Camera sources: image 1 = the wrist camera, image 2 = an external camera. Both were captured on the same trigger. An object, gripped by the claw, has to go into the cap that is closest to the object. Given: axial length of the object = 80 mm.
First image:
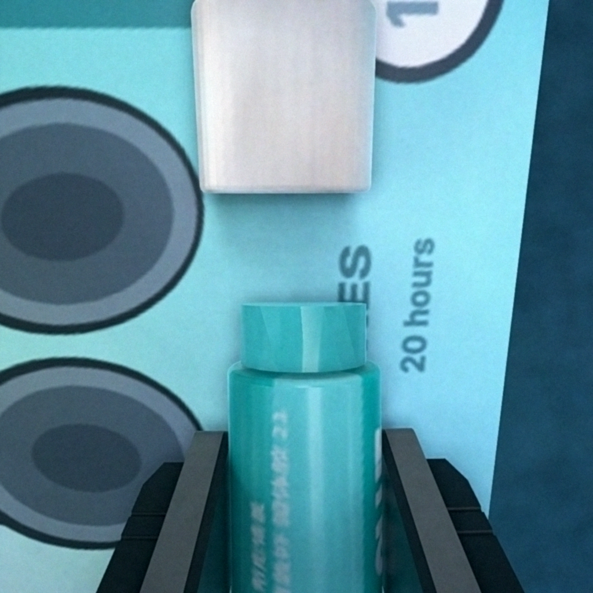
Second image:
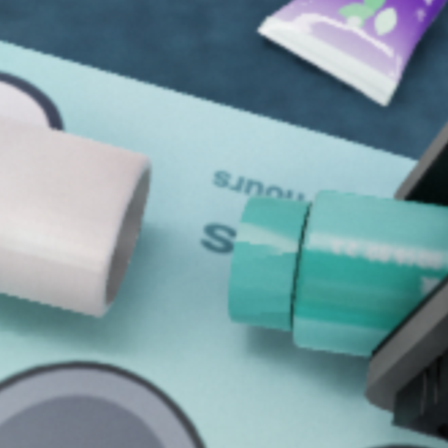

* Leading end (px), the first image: (303, 303)
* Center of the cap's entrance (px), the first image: (285, 192)
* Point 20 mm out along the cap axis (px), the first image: (286, 317)
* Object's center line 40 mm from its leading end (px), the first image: (305, 538)
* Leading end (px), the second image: (243, 257)
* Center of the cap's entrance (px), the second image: (128, 236)
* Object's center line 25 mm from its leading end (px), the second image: (396, 279)
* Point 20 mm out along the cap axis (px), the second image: (253, 269)
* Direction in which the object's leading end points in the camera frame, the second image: [-0.99, -0.14, 0.02]
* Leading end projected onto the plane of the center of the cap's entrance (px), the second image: (133, 228)
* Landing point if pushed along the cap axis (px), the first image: (303, 192)

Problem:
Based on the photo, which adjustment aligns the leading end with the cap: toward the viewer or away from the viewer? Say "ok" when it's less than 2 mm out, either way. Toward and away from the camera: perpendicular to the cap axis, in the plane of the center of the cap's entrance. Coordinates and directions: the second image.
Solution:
Toward

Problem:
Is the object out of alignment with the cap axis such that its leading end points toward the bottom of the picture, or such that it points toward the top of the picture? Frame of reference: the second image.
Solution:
Down

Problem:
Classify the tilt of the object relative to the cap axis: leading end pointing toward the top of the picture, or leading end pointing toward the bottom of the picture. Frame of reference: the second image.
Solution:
Down

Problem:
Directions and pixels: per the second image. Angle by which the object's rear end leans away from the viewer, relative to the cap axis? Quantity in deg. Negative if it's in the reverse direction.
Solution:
-10
